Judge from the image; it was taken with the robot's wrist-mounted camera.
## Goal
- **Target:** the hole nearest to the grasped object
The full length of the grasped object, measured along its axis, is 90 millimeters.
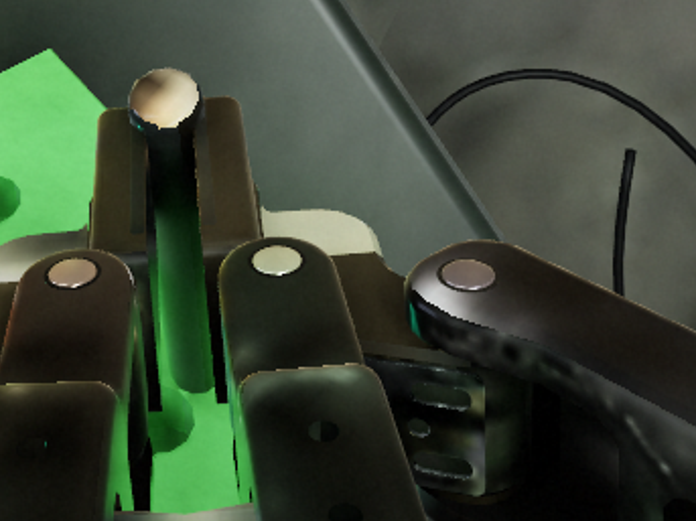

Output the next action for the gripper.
Swing the grasped object's back end 11° away from the camera, pivoting on its leading end. Shift the grasped object 8 mm left and 5 mm toward the camera. Then slide it straight in.
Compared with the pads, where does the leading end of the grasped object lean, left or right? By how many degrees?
0°
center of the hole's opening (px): (157, 419)
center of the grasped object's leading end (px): (196, 371)
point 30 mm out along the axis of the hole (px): (142, 319)
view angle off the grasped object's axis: 22°
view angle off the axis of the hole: 31°
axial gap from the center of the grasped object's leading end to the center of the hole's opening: 6 mm
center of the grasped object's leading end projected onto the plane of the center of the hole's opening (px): (198, 388)
